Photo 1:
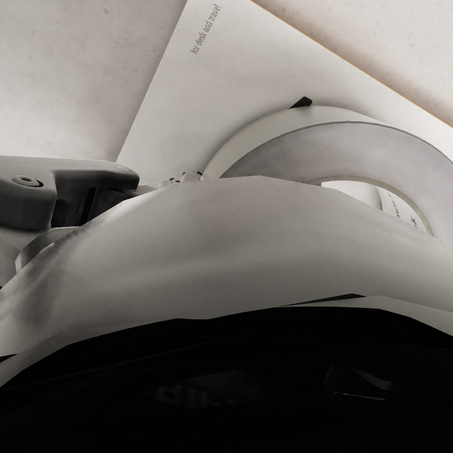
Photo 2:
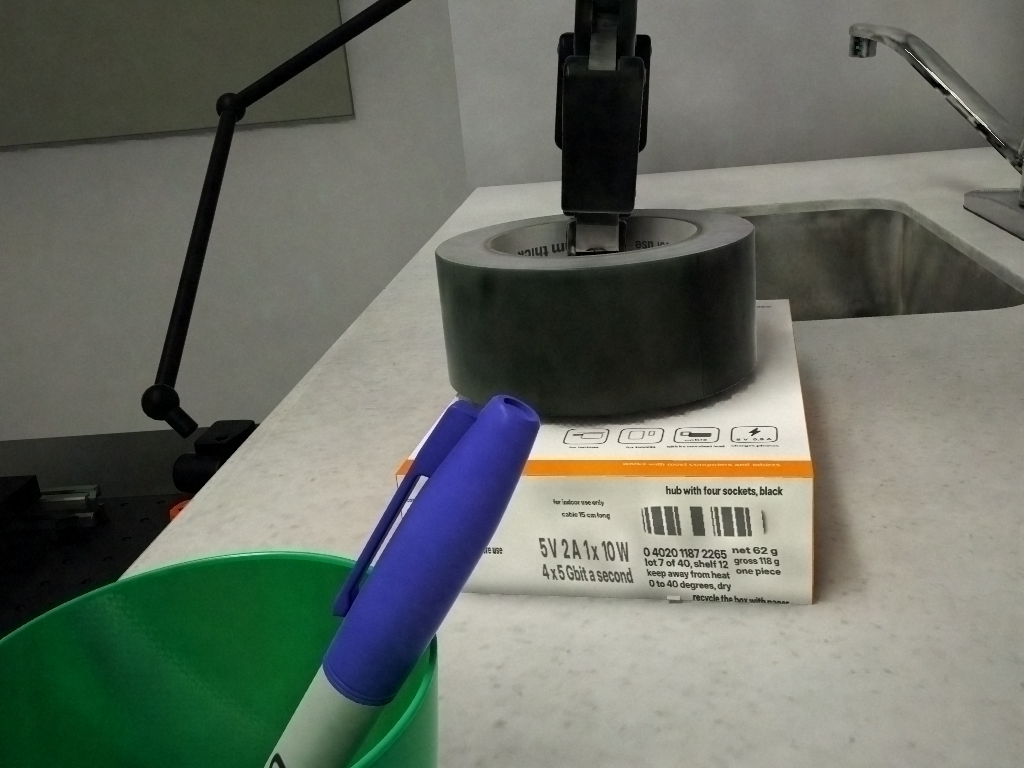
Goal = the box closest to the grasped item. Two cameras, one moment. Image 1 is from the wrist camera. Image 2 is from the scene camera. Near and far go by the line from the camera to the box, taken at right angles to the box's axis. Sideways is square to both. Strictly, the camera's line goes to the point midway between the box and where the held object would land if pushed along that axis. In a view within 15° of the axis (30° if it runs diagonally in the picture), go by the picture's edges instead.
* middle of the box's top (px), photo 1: (315, 205)
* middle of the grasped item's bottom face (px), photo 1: (306, 226)
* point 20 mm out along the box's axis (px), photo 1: (326, 220)
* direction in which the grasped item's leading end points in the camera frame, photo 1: [-0.01, -0.38, 0.92]
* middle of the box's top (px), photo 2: (629, 369)
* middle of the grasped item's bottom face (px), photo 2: (600, 363)
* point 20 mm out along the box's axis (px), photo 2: (626, 319)
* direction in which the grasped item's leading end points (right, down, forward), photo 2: [0.09, 0.95, 0.31]
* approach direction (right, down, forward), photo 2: [0.09, 0.94, 0.32]
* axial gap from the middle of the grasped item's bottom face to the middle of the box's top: 3.1 mm
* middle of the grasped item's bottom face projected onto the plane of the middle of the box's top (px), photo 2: (600, 371)
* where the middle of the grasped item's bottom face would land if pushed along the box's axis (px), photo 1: (305, 224)
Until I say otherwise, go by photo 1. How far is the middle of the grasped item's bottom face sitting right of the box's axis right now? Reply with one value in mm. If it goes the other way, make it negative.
-9.2
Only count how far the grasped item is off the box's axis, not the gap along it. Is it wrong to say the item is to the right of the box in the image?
Yes
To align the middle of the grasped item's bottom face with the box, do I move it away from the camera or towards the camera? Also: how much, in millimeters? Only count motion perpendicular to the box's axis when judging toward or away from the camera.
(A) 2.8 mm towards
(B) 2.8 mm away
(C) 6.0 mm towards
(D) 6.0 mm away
C
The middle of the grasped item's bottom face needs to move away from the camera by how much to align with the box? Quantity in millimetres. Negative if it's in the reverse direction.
-6.0
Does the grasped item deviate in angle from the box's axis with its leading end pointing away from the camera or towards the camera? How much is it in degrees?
away, 1.0°
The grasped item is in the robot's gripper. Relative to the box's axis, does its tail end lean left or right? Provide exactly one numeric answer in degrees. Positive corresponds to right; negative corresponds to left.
-0.5
